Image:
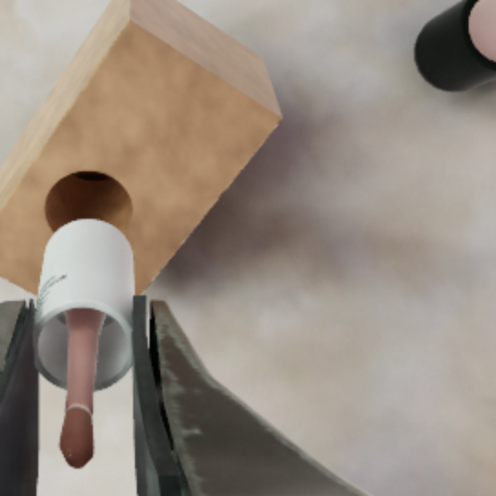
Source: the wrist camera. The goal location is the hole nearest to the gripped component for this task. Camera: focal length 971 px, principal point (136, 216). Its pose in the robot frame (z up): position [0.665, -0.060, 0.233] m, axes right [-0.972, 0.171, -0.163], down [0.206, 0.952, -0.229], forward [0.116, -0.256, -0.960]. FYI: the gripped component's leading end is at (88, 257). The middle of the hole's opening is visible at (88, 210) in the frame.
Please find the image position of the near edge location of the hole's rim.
(92, 171)
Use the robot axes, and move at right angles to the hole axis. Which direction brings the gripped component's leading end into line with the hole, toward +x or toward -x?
+x
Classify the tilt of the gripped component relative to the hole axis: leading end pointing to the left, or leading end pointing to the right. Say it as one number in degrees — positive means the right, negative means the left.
0
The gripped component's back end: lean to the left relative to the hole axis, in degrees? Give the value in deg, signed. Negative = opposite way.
0
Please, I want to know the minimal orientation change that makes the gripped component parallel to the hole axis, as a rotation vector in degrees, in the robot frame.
[-6, 2, -2]
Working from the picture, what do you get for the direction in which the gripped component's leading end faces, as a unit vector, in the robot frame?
[0.05, -0.60, -0.80]
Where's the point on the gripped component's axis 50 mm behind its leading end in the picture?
(78, 422)
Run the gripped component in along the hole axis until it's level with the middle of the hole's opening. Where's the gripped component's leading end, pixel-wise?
(94, 194)
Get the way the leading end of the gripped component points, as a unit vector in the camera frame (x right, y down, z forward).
[-0.02, -0.38, 0.92]
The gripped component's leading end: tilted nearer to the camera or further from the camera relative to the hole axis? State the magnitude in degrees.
Further, 7°
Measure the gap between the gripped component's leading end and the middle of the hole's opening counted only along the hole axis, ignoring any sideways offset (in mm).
23.8 mm
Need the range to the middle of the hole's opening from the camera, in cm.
19.3 cm
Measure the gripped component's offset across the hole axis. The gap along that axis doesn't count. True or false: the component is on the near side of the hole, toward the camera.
True
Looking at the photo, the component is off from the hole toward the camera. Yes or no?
Yes
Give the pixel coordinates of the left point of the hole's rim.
(44, 206)
